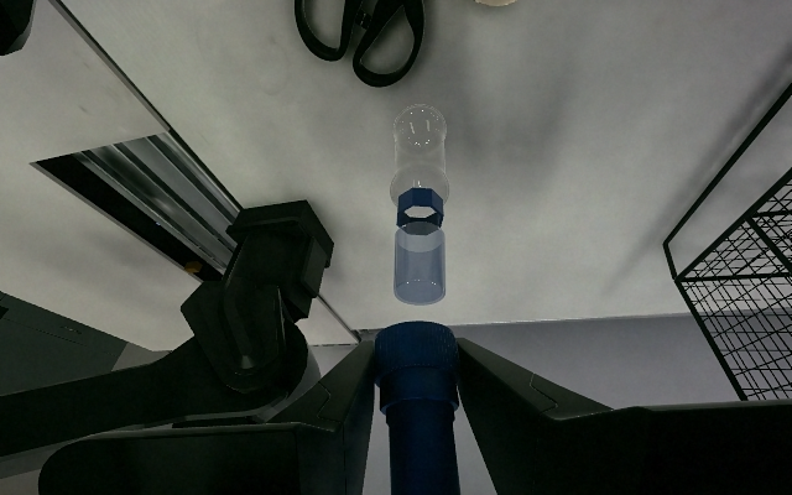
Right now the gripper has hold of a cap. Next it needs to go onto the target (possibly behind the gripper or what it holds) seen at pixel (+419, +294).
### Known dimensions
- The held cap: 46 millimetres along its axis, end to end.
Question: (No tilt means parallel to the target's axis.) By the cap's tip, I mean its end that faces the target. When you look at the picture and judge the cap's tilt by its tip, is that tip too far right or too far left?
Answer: The tip is too far left.

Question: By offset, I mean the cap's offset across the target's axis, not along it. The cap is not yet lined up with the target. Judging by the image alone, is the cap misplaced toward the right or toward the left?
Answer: Toward the left

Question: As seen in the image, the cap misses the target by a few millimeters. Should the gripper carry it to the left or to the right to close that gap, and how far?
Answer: To the right, 1.8 mm

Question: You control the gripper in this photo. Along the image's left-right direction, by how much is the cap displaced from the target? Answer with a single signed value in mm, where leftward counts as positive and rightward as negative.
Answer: +1.8 mm

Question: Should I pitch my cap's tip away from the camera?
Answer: No.

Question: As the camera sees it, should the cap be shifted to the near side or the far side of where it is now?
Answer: the far side
